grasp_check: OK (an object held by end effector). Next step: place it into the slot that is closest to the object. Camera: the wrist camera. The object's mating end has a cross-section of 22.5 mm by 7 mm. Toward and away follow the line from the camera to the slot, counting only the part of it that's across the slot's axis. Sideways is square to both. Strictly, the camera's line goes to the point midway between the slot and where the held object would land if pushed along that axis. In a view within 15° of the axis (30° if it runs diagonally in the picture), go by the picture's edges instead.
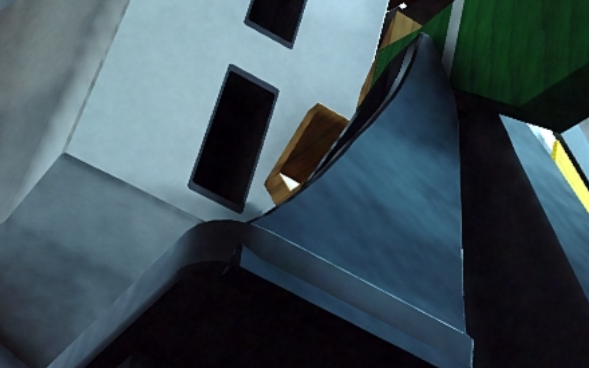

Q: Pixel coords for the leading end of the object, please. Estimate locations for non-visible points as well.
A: (279,192)
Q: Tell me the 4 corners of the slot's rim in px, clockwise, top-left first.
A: (230,69), (275,94), (241,206), (191,181)
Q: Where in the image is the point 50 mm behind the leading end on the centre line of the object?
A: (452,66)
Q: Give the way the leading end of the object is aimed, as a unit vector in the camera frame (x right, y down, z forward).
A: [-0.51, 0.42, 0.75]
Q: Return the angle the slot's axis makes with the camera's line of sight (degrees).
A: 36.9 deg
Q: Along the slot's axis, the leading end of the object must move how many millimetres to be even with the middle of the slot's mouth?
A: 3.0 mm
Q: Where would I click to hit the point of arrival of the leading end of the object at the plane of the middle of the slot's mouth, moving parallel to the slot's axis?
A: (271,198)
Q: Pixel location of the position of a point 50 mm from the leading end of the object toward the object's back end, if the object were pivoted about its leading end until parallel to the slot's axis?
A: (443,65)
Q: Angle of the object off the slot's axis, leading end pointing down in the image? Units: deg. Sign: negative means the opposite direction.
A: -1.0
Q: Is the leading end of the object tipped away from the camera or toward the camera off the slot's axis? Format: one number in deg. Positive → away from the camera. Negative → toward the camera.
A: -1.4
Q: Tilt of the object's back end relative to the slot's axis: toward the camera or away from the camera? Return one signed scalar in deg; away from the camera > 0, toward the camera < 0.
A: 1.4
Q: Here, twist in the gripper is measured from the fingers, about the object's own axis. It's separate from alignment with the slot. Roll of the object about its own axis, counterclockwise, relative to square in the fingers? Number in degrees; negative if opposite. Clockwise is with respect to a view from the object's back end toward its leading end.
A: 0.6
